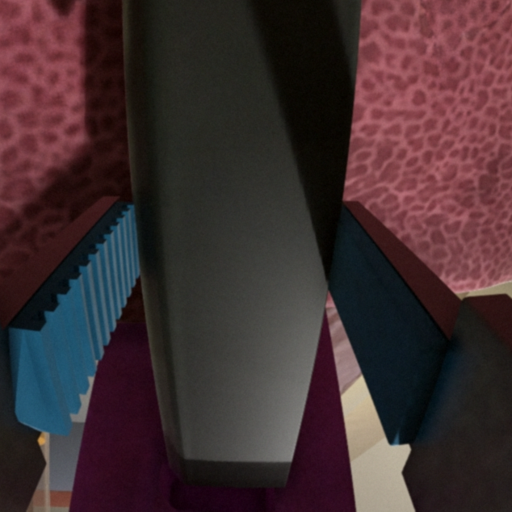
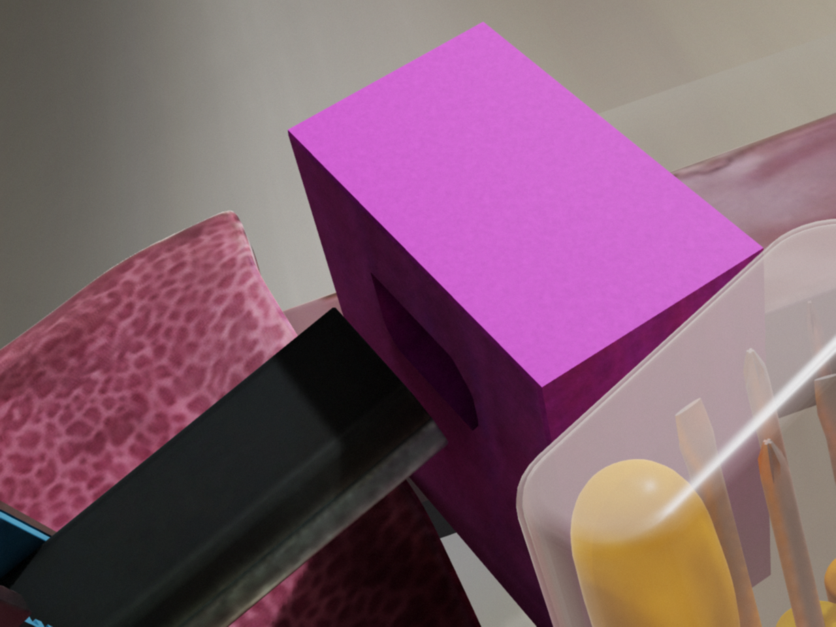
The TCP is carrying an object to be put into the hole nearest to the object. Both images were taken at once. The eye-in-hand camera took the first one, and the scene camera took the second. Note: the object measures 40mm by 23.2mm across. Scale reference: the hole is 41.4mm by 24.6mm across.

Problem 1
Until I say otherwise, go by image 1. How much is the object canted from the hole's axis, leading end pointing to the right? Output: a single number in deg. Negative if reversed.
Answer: 0
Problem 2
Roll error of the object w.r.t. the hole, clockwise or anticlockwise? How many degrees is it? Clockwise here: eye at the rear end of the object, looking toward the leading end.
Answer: clockwise, 1°
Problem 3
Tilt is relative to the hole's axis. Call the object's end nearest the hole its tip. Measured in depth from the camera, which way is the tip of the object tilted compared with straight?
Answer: Toward the camera
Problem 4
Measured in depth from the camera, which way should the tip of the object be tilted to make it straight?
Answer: Away from the camera
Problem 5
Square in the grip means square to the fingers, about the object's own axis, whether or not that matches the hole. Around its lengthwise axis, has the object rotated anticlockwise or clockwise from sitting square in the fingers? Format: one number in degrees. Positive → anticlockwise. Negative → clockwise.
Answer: 0
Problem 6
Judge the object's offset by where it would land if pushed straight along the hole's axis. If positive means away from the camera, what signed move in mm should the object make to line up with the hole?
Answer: -5.8 mm
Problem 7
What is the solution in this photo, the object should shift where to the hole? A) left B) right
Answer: A
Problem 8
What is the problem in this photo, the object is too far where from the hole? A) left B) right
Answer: B
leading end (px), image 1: [226, 460]
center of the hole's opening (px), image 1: [216, 480]
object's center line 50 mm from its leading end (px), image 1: [228, 369]
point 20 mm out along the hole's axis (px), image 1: [215, 465]
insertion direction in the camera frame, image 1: [-0.01, 0.79, 0.62]
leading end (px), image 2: [395, 379]
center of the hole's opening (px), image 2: [426, 355]
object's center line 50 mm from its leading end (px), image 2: [230, 515]
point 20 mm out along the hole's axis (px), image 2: [354, 399]
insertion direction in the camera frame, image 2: [0.83, -0.50, 0.26]
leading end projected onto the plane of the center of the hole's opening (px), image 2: [422, 363]
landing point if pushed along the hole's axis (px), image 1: [226, 465]
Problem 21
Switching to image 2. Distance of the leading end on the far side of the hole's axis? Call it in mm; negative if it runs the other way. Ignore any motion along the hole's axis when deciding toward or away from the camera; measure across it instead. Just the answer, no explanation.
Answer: 6.8
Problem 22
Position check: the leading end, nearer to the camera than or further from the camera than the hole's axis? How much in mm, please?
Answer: further, 6.8 mm
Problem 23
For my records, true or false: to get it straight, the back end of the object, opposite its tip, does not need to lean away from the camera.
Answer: True
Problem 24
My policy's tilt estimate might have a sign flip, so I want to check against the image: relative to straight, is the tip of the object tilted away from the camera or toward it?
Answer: The tip is tilted toward the camera.
